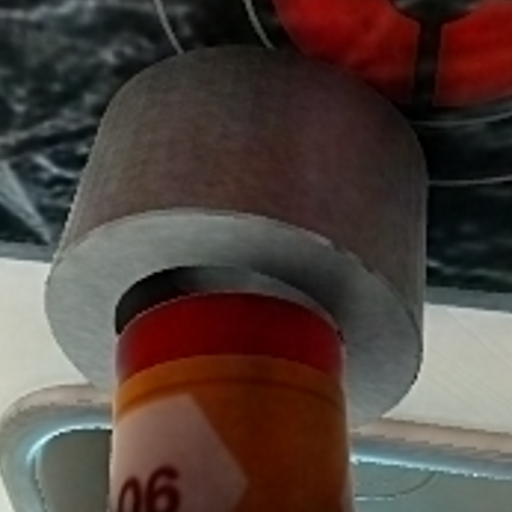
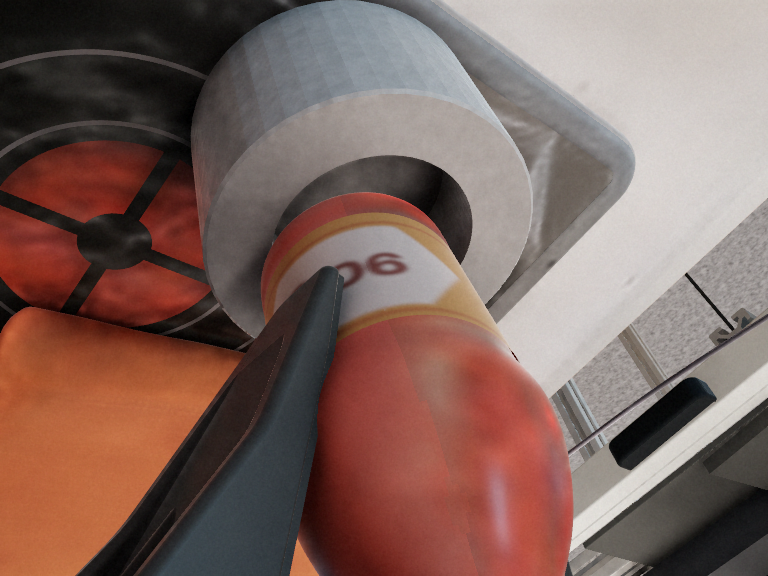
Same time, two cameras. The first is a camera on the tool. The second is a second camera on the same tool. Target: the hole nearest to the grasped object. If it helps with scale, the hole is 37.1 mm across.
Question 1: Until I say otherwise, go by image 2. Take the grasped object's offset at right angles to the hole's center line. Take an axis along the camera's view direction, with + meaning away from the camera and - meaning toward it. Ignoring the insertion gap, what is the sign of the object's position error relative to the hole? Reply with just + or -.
+

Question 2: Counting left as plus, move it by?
-5.0 mm

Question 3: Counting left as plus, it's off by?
5.0 mm

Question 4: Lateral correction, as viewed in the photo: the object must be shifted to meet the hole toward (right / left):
Right

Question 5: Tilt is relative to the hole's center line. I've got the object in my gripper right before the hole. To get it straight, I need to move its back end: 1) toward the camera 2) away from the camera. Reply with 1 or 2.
2

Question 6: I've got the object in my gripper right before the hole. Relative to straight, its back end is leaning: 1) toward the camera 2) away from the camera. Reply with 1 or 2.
1
